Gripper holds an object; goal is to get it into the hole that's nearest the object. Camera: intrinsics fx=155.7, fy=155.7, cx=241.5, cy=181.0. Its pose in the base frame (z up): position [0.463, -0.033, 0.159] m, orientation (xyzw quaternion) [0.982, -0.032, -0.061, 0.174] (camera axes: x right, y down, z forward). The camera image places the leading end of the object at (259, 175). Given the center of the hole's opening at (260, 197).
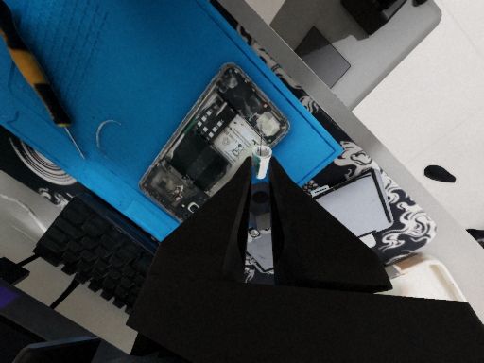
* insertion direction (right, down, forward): [0.13, 0.66, 0.74]
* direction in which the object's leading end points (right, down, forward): [0.03, 0.64, 0.76]
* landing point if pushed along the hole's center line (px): (260, 190)

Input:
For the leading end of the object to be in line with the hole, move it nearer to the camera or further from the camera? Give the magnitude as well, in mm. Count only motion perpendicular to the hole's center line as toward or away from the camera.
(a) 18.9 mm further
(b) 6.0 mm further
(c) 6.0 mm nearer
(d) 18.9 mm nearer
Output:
c

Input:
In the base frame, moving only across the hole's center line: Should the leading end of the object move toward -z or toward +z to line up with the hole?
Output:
+z

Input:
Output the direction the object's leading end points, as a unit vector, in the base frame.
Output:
[-0.09, -0.86, -0.49]

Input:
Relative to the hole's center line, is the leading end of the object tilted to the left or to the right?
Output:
left

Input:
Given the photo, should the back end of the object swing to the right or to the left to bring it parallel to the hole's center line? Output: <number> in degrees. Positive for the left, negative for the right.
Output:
+5

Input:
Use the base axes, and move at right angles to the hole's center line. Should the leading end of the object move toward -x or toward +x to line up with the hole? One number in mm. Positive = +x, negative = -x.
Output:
-0.5

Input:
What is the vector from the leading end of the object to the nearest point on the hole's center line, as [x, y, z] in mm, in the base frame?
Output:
[-0.5, -2.9, 5.3]
